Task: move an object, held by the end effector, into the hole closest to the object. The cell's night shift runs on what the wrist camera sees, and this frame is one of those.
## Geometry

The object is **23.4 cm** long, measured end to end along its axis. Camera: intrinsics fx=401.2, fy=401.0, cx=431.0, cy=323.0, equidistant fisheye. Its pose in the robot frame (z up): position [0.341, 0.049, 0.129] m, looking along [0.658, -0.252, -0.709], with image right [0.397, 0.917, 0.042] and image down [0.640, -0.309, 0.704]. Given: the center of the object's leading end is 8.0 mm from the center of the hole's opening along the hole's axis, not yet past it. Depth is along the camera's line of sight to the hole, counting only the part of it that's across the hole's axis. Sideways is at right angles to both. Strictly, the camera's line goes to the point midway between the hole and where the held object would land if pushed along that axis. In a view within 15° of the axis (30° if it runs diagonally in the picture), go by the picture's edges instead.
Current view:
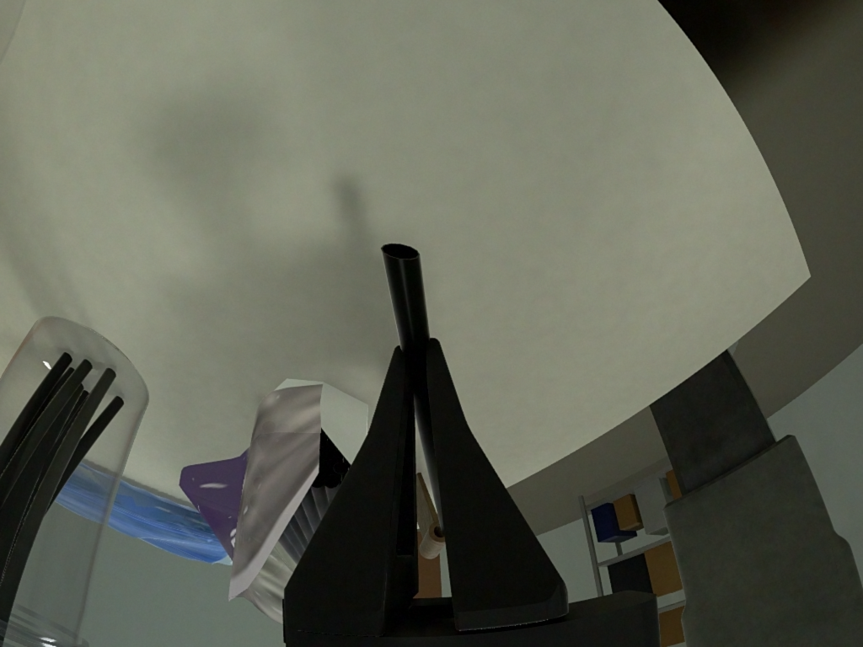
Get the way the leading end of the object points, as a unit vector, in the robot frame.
[0.95, -0.32, -0.01]
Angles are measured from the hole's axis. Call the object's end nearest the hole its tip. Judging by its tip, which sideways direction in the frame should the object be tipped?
Left
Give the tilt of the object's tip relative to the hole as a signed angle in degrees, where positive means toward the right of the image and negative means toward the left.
+10.2°
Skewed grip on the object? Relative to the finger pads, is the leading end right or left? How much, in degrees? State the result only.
Right, 0.4°
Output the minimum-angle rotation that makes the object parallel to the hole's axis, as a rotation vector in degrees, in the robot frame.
[0, -1, -13]
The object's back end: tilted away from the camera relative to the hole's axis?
No
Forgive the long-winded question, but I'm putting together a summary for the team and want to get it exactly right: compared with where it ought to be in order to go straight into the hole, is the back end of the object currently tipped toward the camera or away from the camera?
Toward
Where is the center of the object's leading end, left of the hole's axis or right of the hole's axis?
Right
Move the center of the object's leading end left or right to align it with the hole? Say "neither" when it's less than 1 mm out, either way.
Left
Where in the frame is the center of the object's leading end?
(447, 530)
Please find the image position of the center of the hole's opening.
(440, 531)
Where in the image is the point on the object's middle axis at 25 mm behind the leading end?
(445, 520)
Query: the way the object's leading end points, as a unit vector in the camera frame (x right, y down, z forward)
[0.08, 0.70, 0.71]
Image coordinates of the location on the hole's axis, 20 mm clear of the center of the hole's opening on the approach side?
(445, 523)
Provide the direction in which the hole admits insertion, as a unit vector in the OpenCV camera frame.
[-0.14, 0.71, 0.69]
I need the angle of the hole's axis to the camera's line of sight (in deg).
18.4°
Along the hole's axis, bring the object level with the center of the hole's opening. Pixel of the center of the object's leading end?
(445, 533)
